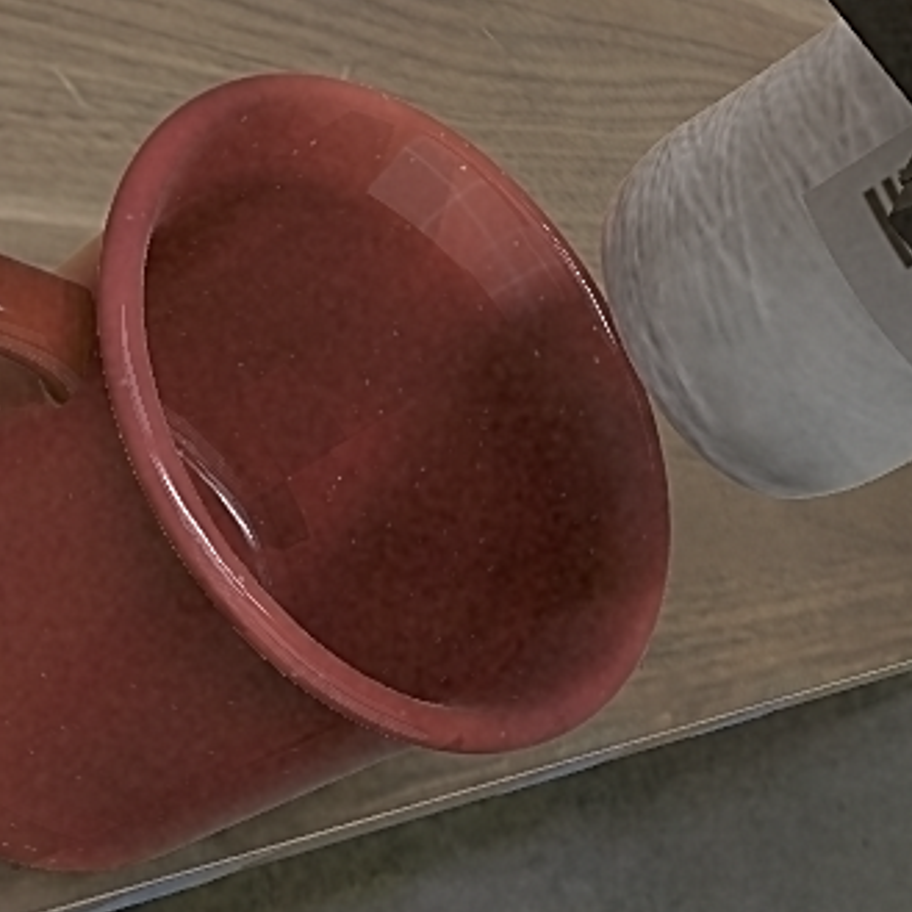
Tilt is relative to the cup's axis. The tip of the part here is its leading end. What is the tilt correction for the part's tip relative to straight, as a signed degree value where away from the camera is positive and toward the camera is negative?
+4°

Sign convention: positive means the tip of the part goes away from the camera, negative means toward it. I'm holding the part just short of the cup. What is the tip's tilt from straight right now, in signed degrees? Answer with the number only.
-4

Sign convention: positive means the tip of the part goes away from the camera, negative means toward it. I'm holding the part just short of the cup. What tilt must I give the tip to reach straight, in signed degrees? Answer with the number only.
4

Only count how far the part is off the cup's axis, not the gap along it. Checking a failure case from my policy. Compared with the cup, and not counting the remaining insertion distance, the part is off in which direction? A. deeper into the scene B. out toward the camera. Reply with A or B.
A

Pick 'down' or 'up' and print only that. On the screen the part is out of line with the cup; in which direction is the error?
down
